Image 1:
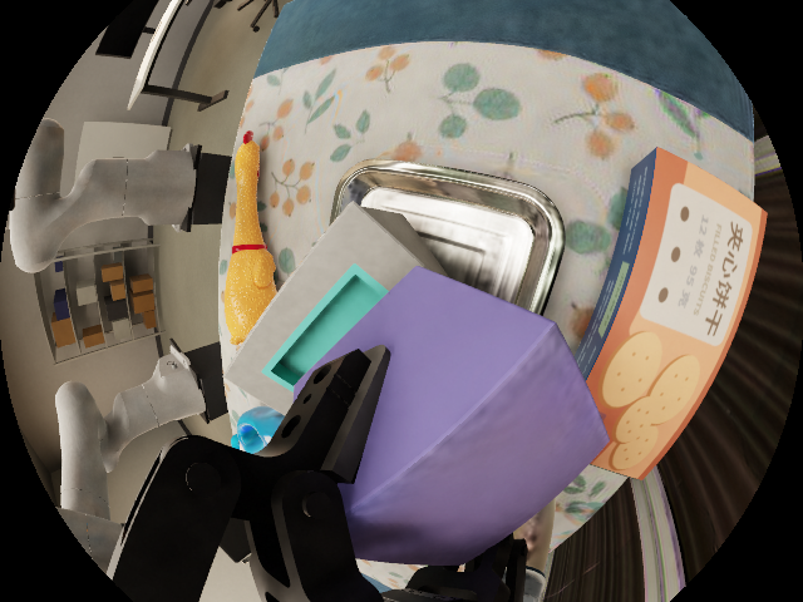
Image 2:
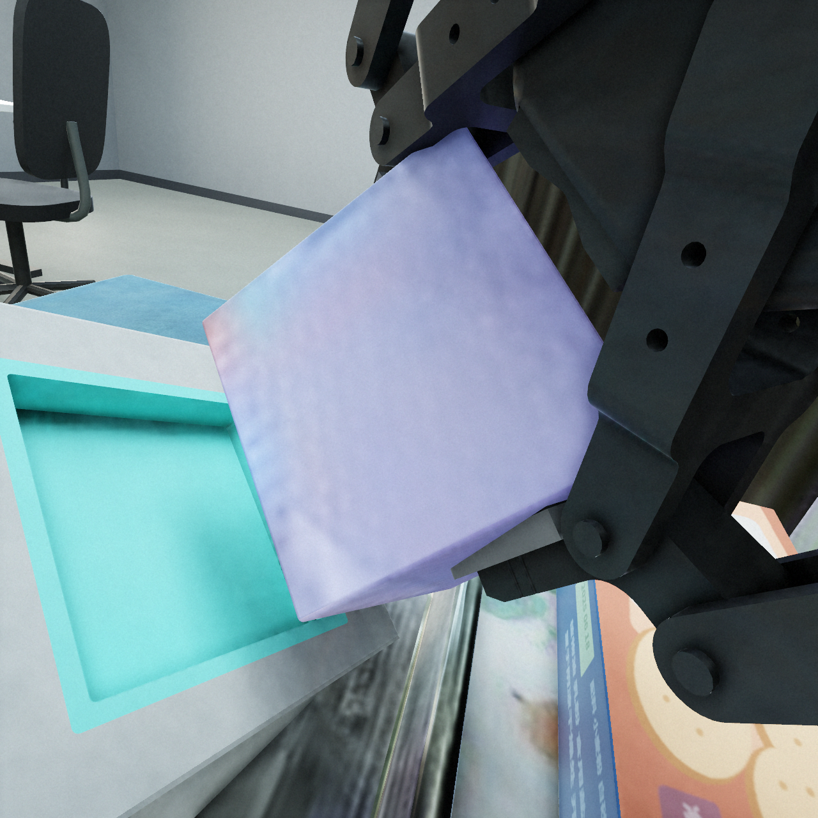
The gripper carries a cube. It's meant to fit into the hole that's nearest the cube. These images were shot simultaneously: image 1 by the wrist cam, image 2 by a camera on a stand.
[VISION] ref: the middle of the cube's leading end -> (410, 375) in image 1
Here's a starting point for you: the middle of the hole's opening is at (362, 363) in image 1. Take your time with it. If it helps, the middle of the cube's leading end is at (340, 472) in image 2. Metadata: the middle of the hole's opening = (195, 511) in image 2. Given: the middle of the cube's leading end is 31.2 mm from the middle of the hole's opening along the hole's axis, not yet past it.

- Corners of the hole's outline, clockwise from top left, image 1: (350, 270), (450, 350), (372, 429), (270, 371)
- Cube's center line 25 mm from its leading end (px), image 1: (432, 407)
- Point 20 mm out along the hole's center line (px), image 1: (366, 383)
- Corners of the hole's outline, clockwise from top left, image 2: (6, 373), (248, 399), (335, 611), (95, 722)
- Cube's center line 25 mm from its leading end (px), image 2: (419, 424)
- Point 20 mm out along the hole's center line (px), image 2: (248, 473)
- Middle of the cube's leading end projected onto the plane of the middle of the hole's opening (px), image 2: (260, 526)
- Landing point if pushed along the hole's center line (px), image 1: (395, 344)
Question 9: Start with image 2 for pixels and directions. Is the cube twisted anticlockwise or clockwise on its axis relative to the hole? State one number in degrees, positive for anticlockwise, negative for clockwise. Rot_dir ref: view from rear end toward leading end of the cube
-4
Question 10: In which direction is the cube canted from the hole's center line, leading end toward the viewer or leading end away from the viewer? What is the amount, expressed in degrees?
4° toward
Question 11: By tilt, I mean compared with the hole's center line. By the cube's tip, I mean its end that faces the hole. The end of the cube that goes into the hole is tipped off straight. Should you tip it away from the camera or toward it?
away
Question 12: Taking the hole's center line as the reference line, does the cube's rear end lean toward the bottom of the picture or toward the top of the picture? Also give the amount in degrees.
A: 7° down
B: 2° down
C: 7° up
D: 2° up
B
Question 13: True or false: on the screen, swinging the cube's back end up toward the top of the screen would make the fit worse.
False
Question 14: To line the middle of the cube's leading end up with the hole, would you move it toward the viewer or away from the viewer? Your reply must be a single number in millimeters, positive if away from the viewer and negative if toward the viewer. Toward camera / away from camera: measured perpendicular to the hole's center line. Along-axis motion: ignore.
-15.8
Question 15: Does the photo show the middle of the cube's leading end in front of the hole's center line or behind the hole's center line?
Behind
